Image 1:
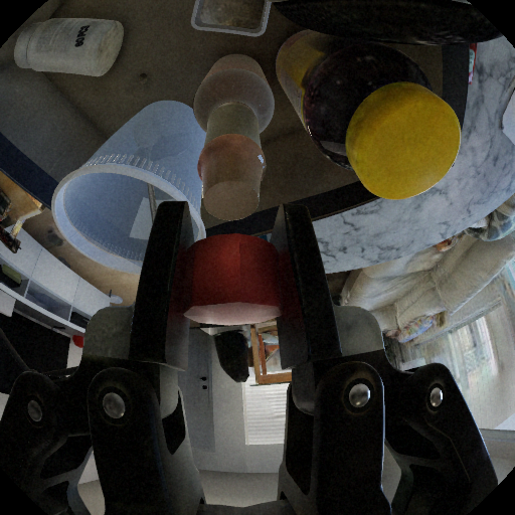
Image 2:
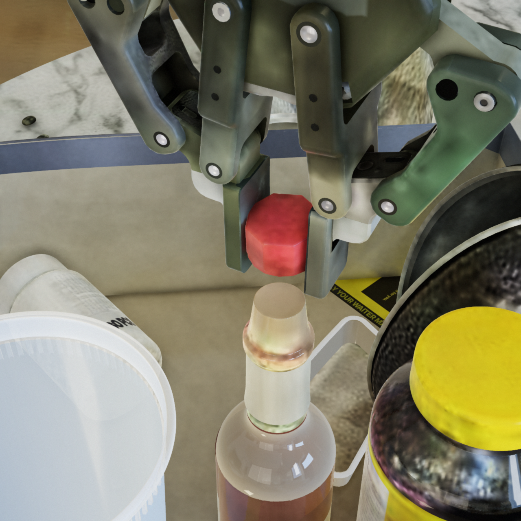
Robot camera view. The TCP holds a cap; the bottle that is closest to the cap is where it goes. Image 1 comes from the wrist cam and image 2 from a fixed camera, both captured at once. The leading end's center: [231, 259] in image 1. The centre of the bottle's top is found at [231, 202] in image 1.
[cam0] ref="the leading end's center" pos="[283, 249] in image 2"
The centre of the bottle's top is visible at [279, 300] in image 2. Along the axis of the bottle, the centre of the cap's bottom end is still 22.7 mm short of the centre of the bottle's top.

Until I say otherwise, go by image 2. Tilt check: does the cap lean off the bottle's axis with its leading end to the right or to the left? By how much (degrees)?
Right, 1.6°

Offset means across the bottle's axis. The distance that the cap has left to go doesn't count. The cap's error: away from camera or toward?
Away from the camera.

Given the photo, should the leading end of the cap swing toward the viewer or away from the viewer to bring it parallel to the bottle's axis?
Toward

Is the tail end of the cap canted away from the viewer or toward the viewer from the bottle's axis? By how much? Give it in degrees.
Toward, 4.5°
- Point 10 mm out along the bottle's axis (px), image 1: [230, 226]
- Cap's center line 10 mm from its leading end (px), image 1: [232, 297]
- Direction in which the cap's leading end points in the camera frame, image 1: [-0.06, -0.89, 0.45]
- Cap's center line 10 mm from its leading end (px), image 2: [283, 228]
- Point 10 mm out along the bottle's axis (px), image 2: [280, 279]
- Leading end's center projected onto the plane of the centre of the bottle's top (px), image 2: [282, 297]
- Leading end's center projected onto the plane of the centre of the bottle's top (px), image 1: [232, 198]

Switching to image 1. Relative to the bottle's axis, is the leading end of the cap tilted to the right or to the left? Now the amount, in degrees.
Left, 0.3°
